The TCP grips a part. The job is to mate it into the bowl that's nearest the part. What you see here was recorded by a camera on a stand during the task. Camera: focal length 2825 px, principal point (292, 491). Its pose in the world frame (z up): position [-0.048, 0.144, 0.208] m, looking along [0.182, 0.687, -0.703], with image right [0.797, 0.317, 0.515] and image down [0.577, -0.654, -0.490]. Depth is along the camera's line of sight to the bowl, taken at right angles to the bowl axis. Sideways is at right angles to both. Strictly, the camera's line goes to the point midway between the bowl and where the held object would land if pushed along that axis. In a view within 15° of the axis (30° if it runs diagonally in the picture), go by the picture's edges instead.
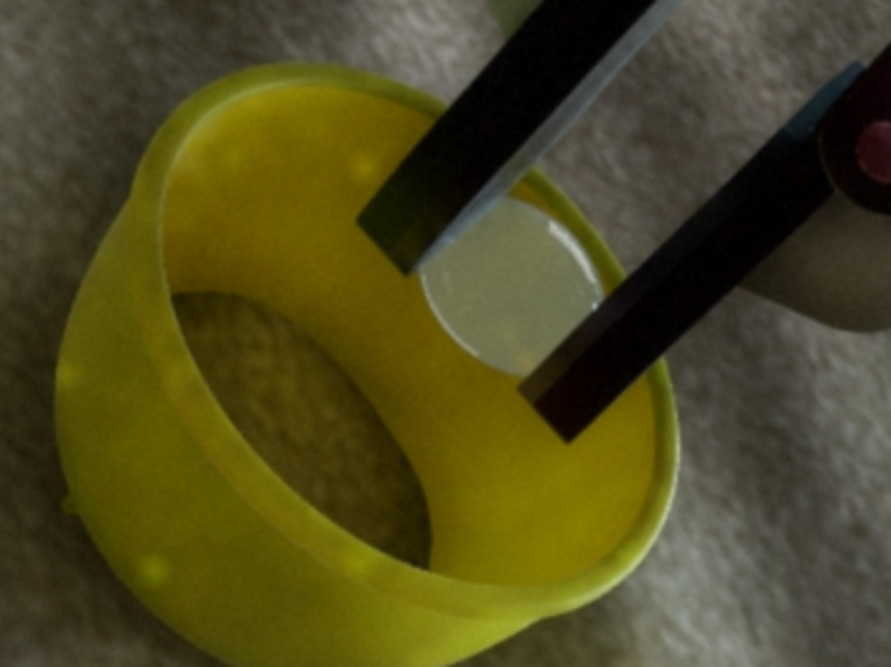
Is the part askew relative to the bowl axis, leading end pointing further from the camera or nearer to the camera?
Further
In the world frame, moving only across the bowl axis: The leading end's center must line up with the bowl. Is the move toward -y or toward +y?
-y
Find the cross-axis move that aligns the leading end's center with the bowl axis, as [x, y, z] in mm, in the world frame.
[-4.8, -5.2, 0.0]
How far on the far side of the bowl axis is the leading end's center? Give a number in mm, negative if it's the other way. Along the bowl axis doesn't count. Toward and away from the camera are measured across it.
6
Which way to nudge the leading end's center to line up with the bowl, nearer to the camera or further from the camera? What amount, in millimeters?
Nearer, 6 mm
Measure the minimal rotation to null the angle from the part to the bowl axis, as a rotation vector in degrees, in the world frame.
[-1, 2, 0]
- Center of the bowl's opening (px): (422, 322)
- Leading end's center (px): (494, 303)
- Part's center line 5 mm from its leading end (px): (523, 273)
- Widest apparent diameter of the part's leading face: 197 px
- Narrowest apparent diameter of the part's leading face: 126 px
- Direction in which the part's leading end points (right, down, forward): [-0.48, 0.50, 0.72]
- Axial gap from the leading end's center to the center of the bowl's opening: 2 mm
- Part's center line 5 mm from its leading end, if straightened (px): (525, 274)
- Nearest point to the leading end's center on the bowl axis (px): (437, 307)
